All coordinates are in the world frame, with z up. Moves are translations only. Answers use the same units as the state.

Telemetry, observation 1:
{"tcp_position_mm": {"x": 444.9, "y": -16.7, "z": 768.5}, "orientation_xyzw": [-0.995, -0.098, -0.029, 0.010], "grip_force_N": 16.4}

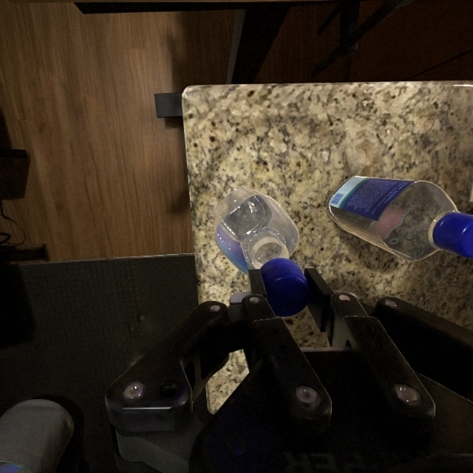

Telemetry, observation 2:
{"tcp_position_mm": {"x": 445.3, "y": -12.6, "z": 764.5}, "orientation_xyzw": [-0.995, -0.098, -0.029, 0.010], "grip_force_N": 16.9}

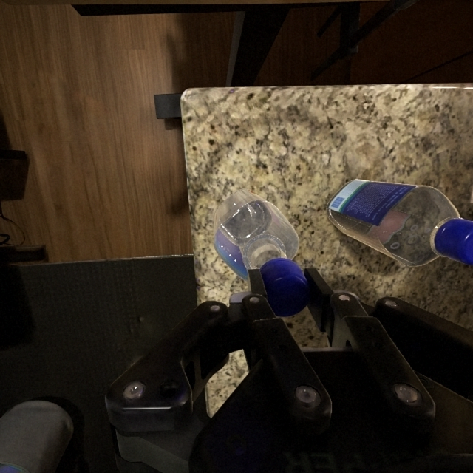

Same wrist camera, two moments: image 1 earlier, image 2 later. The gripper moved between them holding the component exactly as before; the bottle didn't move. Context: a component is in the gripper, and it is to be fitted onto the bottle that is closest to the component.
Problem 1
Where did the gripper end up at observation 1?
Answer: {"x": 444.9, "y": -16.7, "z": 768.5}
